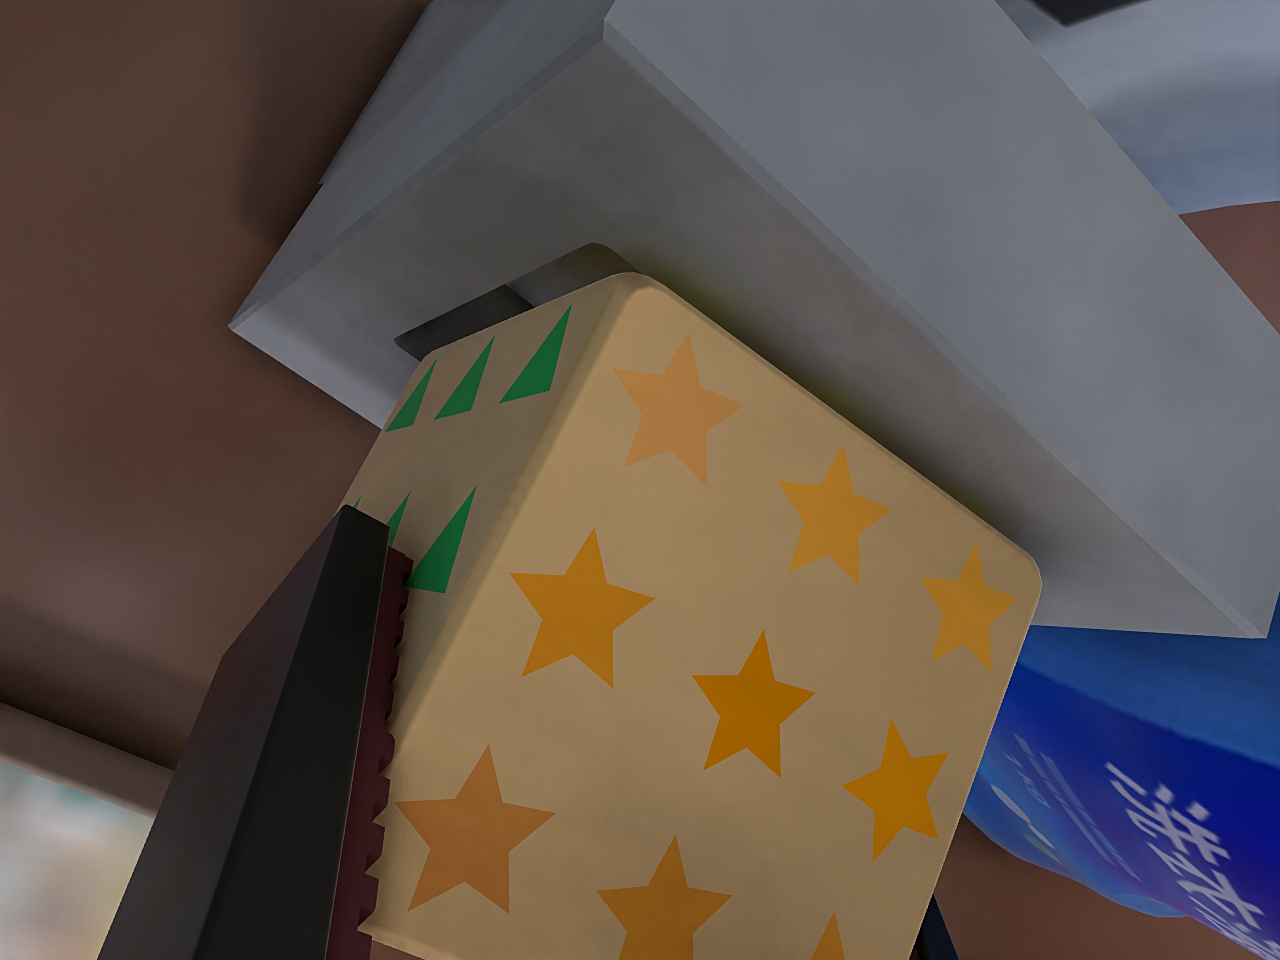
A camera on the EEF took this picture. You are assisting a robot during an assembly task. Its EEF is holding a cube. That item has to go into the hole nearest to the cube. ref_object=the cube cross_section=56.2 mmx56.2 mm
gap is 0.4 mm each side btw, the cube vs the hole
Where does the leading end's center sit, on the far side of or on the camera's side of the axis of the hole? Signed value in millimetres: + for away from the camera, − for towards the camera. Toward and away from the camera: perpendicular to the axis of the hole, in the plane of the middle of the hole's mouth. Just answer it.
-10.2
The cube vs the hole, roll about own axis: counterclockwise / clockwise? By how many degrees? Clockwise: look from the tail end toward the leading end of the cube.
counterclockwise, 2 degrees
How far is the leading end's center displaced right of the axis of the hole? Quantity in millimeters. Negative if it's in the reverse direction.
6.0
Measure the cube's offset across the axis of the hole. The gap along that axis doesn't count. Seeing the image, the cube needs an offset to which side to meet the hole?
The left
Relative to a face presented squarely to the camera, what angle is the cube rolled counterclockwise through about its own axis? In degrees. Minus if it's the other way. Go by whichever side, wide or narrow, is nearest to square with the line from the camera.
-27
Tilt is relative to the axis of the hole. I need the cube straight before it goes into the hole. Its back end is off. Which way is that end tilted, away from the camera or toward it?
Away from the camera.
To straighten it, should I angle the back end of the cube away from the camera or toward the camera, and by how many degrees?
Toward the camera, 4 degrees
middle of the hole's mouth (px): [658, 436]
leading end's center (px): [709, 446]
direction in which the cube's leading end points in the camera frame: [0.42, -0.87, 0.26]
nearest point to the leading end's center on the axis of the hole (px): [650, 452]
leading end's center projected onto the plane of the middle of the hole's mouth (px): [717, 429]
